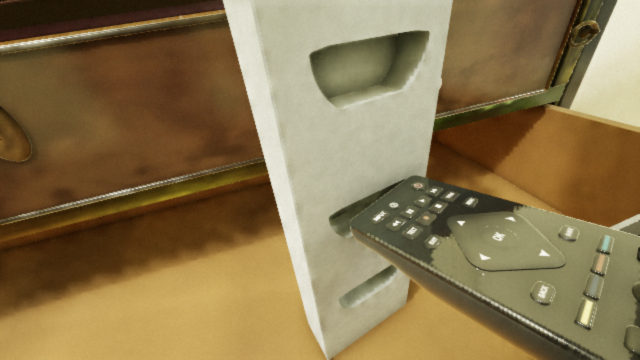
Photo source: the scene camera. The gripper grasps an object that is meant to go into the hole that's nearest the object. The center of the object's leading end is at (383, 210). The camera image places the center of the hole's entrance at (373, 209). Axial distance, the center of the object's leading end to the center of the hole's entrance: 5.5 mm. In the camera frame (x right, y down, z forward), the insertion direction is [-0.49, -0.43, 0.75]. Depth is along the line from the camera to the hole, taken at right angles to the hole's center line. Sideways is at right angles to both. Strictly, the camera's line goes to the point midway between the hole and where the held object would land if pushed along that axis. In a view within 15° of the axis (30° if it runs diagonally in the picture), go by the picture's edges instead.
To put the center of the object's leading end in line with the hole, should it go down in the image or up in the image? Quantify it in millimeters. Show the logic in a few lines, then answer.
Leading end at (383, 210), hole at (373, 209)
Gap along the axis ≈ 5.5 mm
Pushed straight in, it lands at (376, 204)
Its miss has a component of 5.6 px up in the image
Scale that way ≈ 1.82 px/mm
Offset = 5.6 / 1.82 = 3.1 mm
=> down, 3.1 mm
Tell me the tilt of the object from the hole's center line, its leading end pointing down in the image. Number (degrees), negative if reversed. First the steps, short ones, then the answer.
Leading end at (383, 210)
50 mm back along its center line: (491, 256)
If it were straight, that would be at (475, 280)
The difference has a component of 29.2 px up in the image
At about 2.65 px/mm, that's 29.2 / 2.65 = 11.0 mm
Its back end leans asin(11.0 / 50) = 13° that way, so its leading end points down in the image
=> 13
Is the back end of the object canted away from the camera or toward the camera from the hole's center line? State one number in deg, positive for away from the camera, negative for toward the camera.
2
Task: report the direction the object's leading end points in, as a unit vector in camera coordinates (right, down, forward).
[-0.64, -0.27, 0.72]
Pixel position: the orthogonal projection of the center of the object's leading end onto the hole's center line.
(380, 215)
